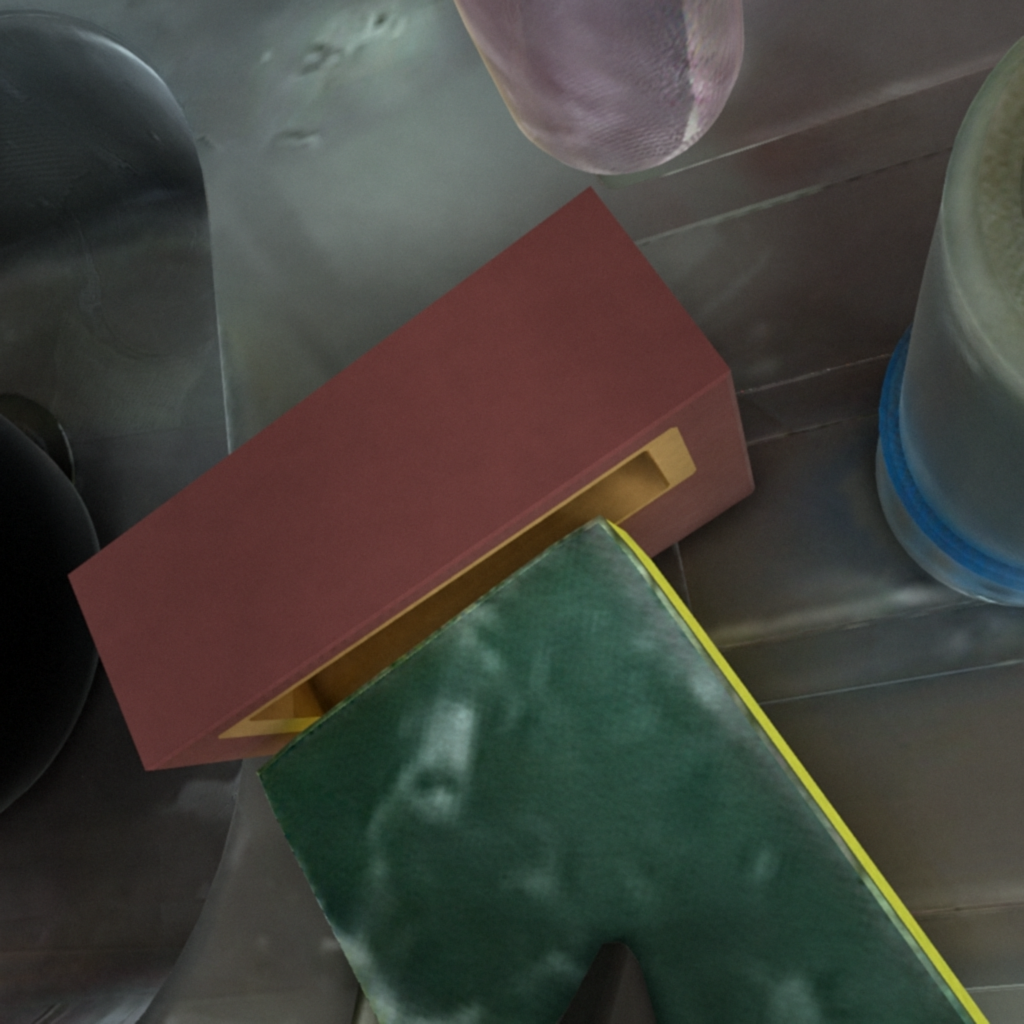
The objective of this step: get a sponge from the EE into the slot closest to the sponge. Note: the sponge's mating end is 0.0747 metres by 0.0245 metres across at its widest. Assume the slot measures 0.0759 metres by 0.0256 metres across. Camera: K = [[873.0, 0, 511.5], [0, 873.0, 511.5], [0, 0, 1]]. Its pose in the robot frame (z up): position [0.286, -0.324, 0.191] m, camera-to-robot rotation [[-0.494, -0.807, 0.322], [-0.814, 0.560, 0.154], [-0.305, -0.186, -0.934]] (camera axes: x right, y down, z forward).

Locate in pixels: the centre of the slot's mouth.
(467, 598)

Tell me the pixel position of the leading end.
(443, 643)

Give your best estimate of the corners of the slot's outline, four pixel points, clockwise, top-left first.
(245, 721), (647, 448), (671, 485), (327, 716)

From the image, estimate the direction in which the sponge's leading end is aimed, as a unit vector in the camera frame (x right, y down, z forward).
[-0.53, -0.79, 0.30]

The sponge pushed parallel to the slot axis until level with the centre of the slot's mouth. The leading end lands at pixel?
(438, 634)

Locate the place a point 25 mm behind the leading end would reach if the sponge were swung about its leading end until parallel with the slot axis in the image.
(513, 771)

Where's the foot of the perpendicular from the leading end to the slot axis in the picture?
(472, 607)

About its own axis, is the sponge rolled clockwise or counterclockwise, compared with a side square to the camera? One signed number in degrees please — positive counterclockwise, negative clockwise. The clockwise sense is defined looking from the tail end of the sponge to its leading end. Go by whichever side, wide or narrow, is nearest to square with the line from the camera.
+18.8

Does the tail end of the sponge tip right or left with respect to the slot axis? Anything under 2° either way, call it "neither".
Right

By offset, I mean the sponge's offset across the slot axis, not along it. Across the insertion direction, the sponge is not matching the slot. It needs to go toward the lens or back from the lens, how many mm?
Toward the lens, 11.5 mm.

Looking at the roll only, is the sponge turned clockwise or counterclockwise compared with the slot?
Counterclockwise

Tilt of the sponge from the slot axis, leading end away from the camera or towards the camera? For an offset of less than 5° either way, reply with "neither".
neither

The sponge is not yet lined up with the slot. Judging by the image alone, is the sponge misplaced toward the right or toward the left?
Toward the left

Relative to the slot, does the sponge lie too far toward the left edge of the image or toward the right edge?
It lies too far toward the left edge.

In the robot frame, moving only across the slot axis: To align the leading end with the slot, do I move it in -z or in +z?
+z

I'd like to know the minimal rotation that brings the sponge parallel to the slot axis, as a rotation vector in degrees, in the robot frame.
[0, 2, -2]

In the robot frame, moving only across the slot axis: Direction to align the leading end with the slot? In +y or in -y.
-y

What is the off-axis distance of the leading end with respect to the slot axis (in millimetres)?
13.6
